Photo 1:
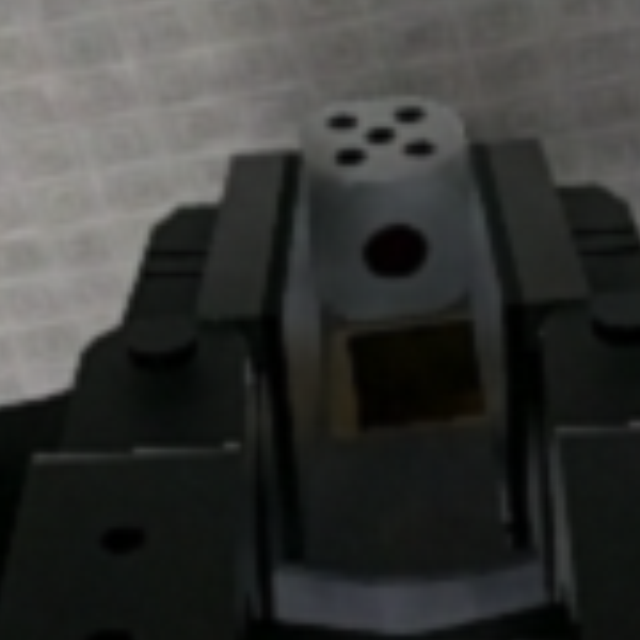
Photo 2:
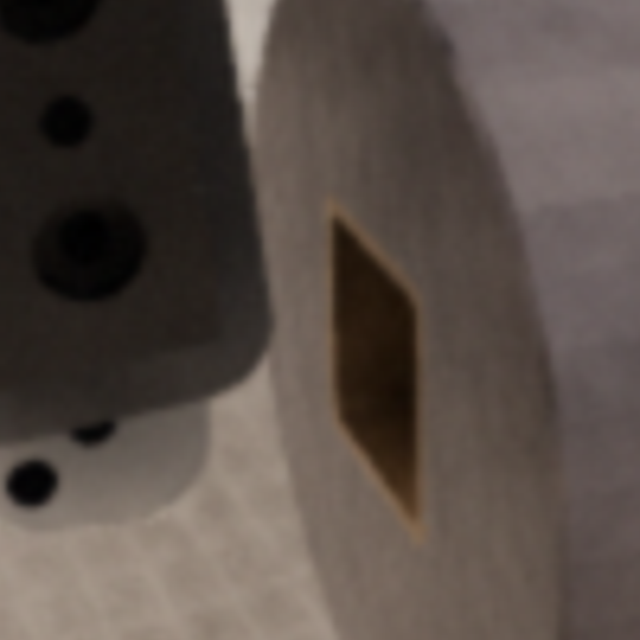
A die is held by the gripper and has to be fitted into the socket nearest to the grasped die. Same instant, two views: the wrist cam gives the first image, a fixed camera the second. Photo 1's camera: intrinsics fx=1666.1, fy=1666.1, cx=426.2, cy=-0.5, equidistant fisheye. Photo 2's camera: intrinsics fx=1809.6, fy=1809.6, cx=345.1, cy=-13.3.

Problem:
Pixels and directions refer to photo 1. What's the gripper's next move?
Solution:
Tilt the die's back end 5 degrees left and 4 degrees away from the camera, pivoting on its leading end. Turn it 6 degrees clockwise, as seen from its back end. Move the die 3 mm right and 3 mm away from the camera. Then guide it straight in.
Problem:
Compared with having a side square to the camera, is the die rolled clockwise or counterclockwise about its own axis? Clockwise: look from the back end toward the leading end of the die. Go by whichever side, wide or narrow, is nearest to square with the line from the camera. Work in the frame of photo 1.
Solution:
Counterclockwise
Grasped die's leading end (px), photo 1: (389, 275)
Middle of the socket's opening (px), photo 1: (431, 370)
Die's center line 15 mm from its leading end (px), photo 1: (381, 148)
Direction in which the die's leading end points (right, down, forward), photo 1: [0.04, 0.90, 0.43]
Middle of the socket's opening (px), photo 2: (372, 363)
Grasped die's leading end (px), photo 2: (192, 369)
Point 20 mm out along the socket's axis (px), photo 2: (115, 410)
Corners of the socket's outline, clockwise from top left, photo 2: (330, 208), (416, 303), (418, 531), (335, 414)
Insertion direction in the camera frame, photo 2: [0.94, -0.11, 0.31]
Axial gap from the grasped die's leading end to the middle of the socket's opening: 15 mm
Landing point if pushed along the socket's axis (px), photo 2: (383, 335)
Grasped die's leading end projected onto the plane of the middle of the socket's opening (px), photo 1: (409, 392)
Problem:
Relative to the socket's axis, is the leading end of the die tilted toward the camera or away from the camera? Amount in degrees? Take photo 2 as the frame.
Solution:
Toward, 3 degrees
